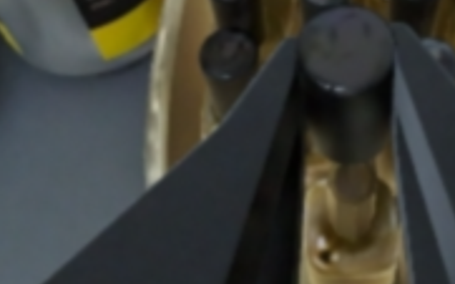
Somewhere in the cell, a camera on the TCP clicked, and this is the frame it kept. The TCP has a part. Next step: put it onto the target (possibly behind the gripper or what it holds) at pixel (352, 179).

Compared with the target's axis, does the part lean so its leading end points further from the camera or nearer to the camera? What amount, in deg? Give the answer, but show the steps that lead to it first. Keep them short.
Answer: Leading end at (350, 124)
20 mm back along its center line: (347, 74)
If it were straight, that would be at (351, 71)
The difference has a component of 3.2 px nearer to the camera
At about 5.61 px/mm, that's 3.2 / 5.61 = 0.6 mm
Its rear end leans asin(0.6 / 20) = 2° that way, so its leading end points further from the camera
So: Further, 2°

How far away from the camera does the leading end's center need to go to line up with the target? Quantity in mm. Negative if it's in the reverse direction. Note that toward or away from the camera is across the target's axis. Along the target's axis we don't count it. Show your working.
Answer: Leading end at (350, 124), target at (352, 179)
Gap along the axis ≈ 39.3 mm
Pushed straight on, it lands at (349, 198)
Its miss has a component of 19.6 px nearer to the camera
Scale that way ≈ 4.48 px/mm
Offset = 19.6 / 4.48 = 4.4 mm
So: 4.4

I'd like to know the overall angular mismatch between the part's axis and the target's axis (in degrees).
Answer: 2°
